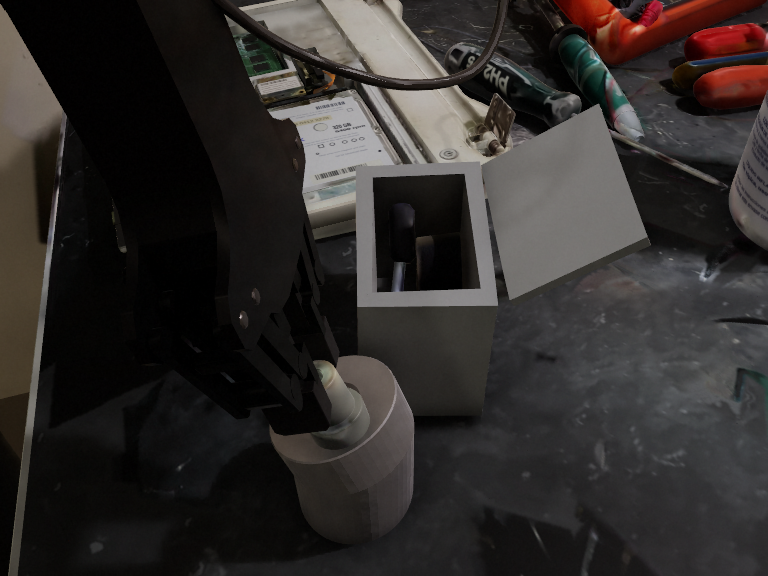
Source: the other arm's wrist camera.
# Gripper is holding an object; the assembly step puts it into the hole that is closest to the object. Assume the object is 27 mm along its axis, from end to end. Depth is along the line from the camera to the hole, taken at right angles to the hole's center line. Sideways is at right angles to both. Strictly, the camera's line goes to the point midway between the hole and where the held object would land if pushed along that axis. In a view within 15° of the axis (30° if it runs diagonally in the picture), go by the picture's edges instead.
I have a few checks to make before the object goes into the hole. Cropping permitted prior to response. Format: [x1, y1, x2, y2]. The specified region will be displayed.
[270, 340, 440, 510]
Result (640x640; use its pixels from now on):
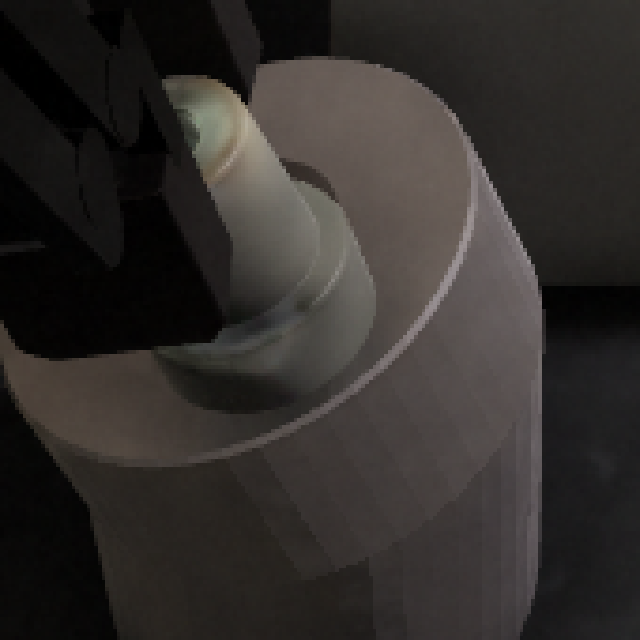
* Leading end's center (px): (266, 325)
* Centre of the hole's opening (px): (230, 245)
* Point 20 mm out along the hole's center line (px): (144, 103)
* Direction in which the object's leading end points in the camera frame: [0.24, 0.77, 0.59]
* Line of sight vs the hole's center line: 49°
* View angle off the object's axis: 44°
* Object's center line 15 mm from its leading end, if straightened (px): (200, 216)
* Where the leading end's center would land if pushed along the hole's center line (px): (279, 346)
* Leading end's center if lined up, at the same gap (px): (218, 224)

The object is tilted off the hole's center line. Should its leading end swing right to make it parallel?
Yes

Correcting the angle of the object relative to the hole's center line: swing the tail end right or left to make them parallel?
Left

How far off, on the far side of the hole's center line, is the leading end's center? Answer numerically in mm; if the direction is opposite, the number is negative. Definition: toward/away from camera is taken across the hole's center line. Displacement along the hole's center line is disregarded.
-15.1

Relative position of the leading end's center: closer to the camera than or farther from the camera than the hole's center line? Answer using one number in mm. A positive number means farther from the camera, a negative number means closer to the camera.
-15.1
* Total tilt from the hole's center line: 6°
